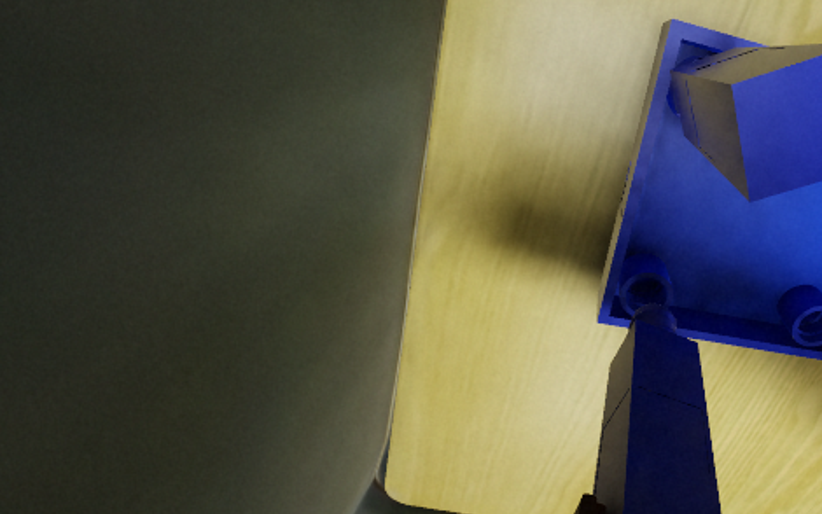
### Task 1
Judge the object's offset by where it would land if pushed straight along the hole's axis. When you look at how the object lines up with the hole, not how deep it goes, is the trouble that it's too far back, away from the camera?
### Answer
No

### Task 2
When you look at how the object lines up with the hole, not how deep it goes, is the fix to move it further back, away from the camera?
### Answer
Yes

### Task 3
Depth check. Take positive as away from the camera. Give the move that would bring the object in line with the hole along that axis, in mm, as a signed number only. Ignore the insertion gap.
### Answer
+8.0

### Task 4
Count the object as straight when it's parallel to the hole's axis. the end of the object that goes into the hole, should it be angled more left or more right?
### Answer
left

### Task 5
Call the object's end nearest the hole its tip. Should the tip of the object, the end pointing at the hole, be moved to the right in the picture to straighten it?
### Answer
No
